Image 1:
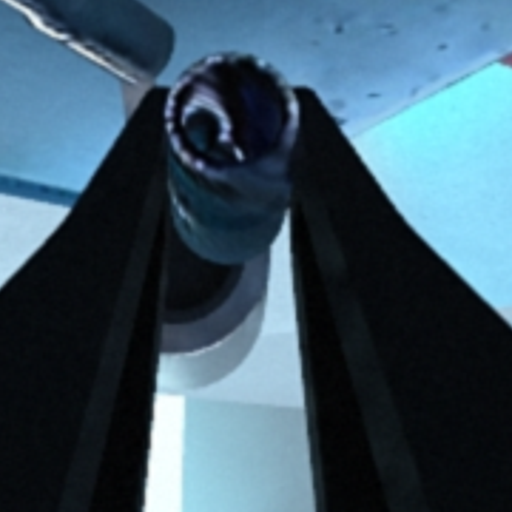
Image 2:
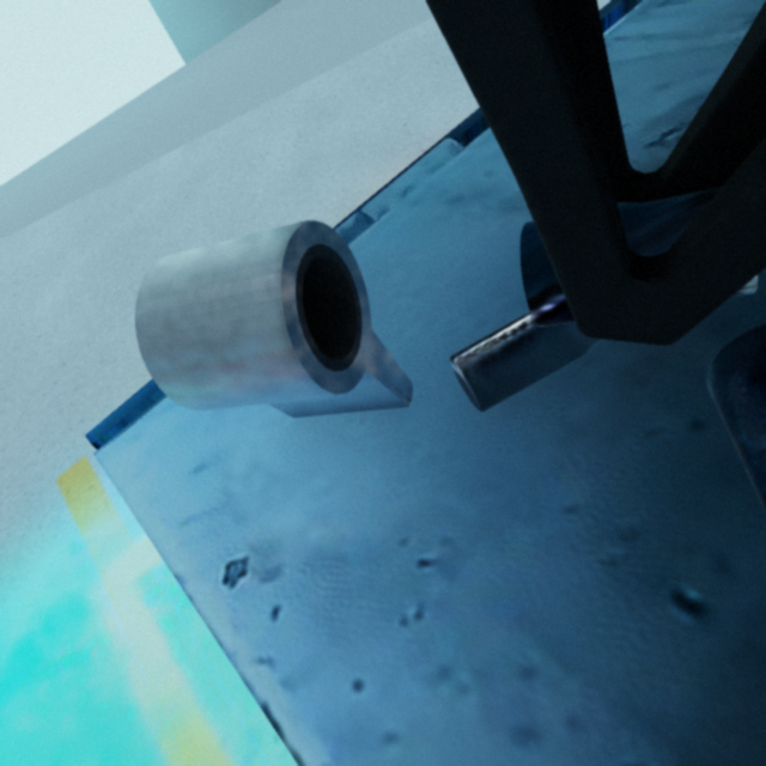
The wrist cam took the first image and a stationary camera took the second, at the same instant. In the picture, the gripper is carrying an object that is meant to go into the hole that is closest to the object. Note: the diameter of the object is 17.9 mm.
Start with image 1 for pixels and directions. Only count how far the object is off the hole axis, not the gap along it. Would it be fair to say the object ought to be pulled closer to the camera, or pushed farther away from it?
pushed

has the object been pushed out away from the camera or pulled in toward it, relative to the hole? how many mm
pulled in toward the camera, 8.6 mm

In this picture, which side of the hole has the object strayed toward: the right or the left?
It has strayed toward the right.

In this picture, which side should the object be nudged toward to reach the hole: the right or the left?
It should be nudged toward the left.

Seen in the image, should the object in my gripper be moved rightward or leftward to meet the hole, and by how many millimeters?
Leftward, 9.8 mm
